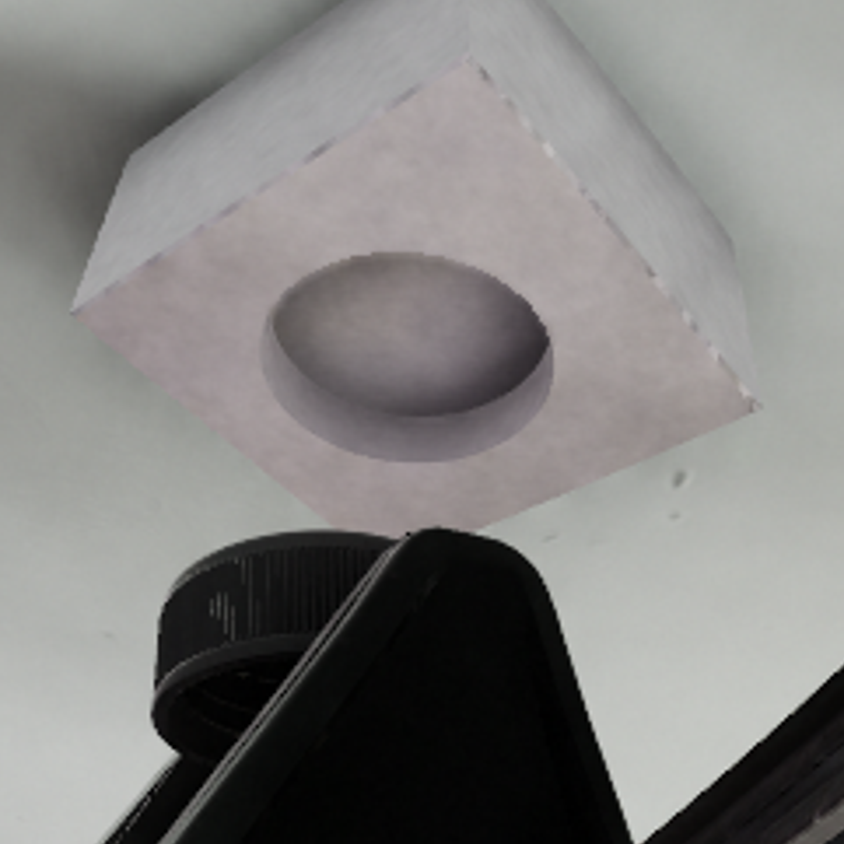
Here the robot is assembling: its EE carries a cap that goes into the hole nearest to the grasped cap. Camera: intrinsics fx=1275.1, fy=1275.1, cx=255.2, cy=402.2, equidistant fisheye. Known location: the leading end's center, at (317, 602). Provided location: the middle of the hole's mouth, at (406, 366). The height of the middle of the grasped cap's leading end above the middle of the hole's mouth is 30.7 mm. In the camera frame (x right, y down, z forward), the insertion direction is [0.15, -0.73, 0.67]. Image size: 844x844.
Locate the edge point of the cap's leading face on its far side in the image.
(309, 668)

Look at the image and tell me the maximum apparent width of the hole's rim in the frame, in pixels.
295 px

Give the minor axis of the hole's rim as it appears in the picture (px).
209 px

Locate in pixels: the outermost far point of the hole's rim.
(392, 461)

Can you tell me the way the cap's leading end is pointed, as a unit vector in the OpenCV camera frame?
[0.01, -0.79, 0.61]

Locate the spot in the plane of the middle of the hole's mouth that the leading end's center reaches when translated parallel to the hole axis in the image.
(351, 371)

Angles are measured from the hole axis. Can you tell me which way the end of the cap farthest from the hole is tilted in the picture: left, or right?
Right

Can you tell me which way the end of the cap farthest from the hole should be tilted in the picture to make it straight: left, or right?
Left

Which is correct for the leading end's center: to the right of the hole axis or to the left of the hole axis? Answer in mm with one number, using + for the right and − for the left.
-5.9

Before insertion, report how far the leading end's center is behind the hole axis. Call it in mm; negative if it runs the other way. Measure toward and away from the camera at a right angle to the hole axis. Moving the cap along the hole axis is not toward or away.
+1.9

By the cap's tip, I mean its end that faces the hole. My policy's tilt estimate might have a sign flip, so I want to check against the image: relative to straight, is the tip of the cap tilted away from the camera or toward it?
The tip is tilted toward the camera.

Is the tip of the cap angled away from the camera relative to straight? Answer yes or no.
no
